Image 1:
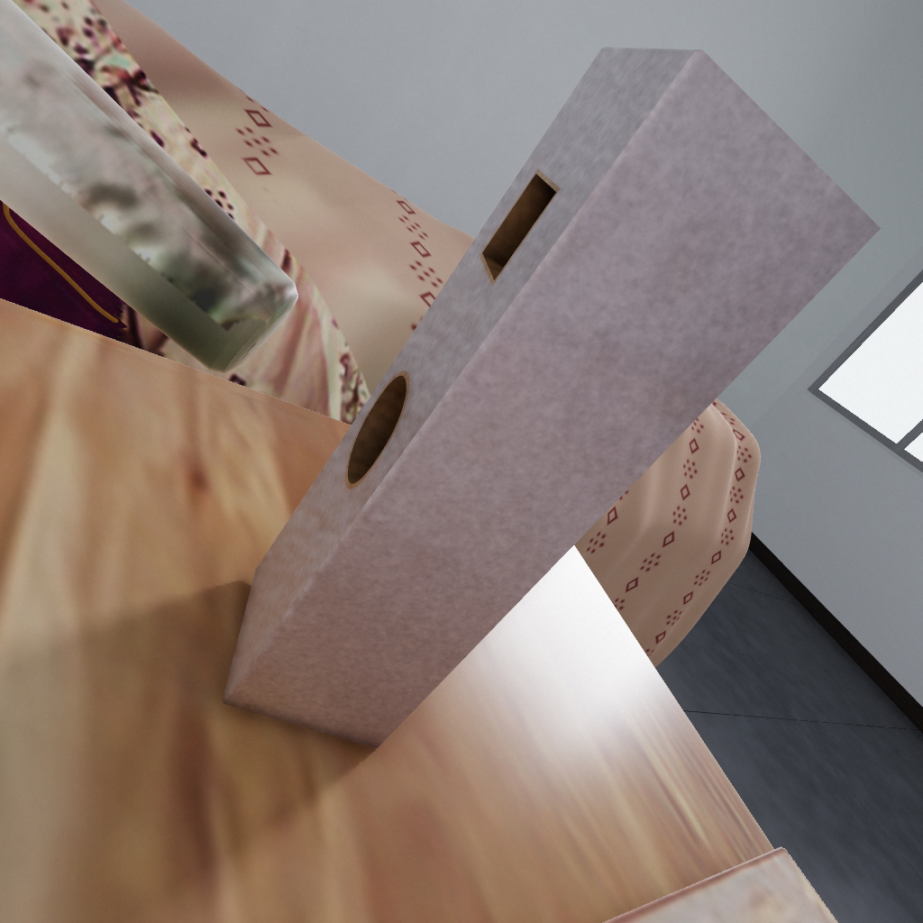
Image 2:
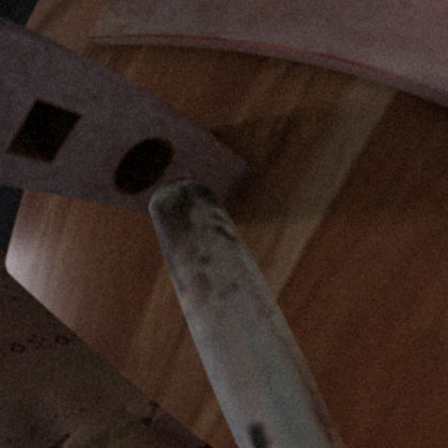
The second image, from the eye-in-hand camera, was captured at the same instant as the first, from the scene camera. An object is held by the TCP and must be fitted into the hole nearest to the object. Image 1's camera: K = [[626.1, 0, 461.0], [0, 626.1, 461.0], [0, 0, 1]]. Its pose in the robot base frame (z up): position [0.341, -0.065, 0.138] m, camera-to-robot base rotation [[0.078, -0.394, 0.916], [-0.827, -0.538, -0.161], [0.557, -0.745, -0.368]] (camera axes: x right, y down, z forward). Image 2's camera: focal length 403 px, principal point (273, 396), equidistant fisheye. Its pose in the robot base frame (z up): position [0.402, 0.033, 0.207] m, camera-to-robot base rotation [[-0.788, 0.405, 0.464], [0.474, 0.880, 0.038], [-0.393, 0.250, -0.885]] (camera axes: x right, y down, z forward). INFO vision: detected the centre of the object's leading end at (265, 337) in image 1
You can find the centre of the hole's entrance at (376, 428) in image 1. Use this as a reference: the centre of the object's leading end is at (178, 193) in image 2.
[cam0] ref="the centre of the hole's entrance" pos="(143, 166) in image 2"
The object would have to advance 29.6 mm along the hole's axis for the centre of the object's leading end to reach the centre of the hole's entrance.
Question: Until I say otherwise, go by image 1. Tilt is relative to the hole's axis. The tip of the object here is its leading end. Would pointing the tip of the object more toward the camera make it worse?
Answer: Yes

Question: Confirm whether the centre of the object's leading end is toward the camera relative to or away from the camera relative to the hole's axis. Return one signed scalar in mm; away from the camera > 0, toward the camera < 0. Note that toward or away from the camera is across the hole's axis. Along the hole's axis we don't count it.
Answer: -8.0
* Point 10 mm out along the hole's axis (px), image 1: (335, 408)
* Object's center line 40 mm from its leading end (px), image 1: (87, 176)
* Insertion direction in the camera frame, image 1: [0.82, 0.43, 0.38]
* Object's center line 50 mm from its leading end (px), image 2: (230, 310)
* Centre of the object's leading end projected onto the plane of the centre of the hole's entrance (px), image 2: (136, 152)
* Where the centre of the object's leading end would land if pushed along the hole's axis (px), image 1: (397, 407)
